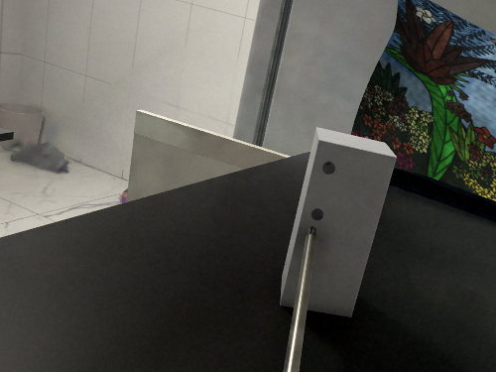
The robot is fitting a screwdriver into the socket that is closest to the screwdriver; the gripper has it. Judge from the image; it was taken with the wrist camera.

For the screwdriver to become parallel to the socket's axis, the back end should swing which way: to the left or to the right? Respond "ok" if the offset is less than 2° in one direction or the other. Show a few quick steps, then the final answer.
Leading end at [312, 226]
50 mm back along its center line: [304, 278]
If it were straight, that would be at [315, 268]
The difference has a component of 12.4 px to the left
At about 2.24 px/mm, that's 12.4 / 2.24 = 5.5 mm
Its back end leans asin(5.5 / 50) = 6° that way, so its leading end points to the right
So: Right

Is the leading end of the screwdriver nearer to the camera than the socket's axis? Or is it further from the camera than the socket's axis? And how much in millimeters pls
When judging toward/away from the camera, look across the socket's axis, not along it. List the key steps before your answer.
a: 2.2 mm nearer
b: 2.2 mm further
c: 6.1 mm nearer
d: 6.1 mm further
Leading end at [312, 226], socket at [317, 214]
Gap along the axis ≈ 2.2 mm
Pushed straight in, it lands at [312, 225]
Its miss has a component of 10.5 px further from the camera
Scale that way ≈ 1.72 px/mm
Offset = 10.5 / 1.72 = 6.1 mm
So: d
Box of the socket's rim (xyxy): [311, 208, 323, 220]
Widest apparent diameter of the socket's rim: 13 px
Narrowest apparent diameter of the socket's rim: 12 px
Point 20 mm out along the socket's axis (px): [318, 228]
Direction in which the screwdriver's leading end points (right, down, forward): [0.02, -0.41, 0.91]
